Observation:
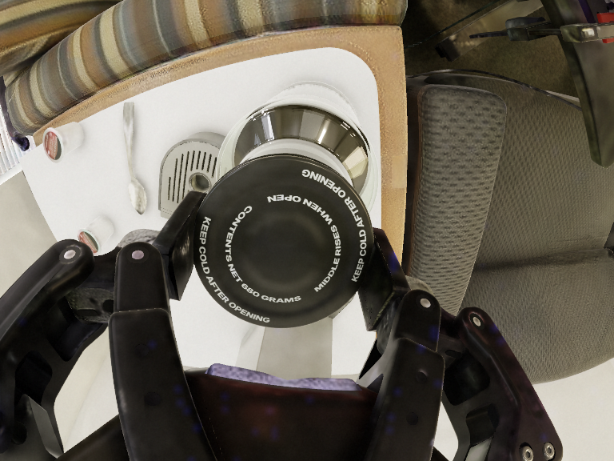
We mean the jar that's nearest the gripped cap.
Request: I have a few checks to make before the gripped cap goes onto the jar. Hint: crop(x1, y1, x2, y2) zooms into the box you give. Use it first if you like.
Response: crop(160, 120, 420, 380)
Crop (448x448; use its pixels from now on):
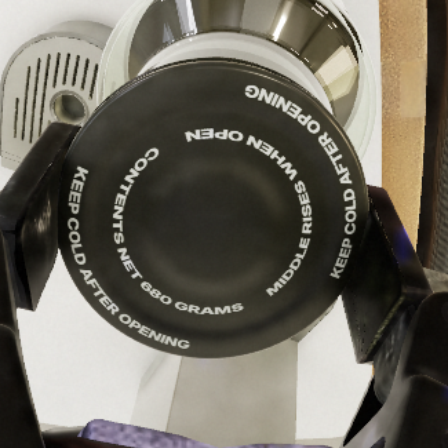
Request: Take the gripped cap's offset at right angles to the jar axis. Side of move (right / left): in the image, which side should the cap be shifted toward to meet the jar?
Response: Left
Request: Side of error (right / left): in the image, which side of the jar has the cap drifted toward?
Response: Right
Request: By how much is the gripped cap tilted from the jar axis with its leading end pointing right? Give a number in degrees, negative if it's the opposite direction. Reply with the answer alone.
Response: -5.8
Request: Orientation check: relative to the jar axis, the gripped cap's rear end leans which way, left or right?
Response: Right
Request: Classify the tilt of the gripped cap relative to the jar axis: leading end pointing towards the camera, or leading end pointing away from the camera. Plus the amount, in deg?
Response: Away, 19.1°
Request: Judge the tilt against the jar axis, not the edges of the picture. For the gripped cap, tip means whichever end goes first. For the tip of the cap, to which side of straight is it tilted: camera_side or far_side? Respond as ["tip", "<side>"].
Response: ["tip", "far_side"]
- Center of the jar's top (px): (220, 161)
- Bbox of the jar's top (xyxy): [110, 49, 337, 248]
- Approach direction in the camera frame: [0.07, -0.56, 0.82]
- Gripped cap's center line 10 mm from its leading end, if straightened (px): (204, 242)
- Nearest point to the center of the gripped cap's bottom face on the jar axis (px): (208, 211)
